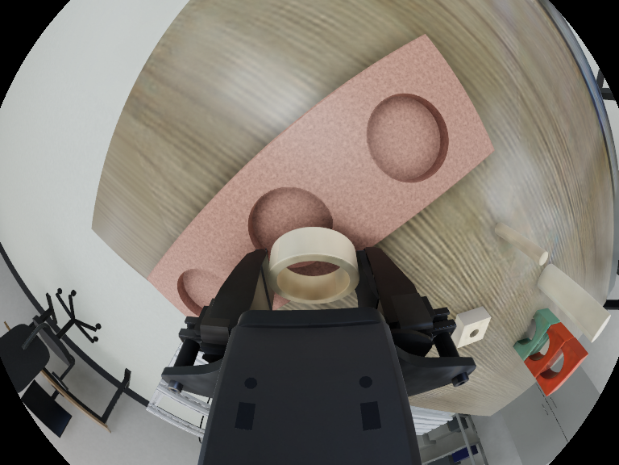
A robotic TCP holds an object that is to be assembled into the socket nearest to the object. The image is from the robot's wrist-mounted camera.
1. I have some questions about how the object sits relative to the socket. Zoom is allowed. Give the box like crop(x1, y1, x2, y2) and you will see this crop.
crop(210, 170, 410, 370)
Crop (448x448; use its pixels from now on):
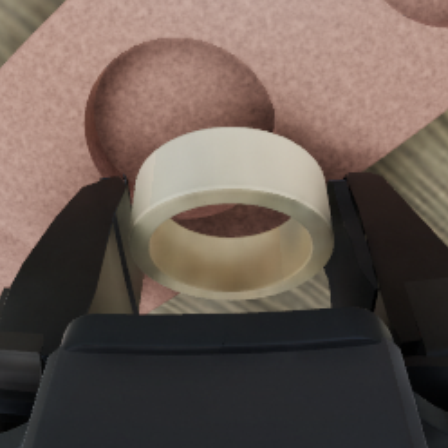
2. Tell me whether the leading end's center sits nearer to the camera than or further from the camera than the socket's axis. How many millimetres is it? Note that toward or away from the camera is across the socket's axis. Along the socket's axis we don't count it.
7.0 mm further
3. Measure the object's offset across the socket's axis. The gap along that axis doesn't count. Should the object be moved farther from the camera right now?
No
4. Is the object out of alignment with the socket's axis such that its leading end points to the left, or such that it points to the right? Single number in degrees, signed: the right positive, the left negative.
-5
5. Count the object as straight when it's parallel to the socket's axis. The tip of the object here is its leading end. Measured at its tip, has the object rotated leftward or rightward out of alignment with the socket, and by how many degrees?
Leftward, 5°
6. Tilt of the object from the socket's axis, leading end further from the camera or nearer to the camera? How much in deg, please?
22 deg nearer
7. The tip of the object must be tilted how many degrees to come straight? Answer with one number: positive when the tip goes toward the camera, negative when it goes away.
-22°
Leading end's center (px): (230, 194)
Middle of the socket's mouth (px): (178, 134)
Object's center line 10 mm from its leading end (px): (231, 232)
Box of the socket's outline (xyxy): [84, 37, 276, 218]
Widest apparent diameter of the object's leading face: 189 px
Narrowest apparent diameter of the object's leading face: 121 px
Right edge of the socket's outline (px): (276, 148)
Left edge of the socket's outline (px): (83, 120)
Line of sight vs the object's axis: 51 deg
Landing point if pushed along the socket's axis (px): (231, 169)
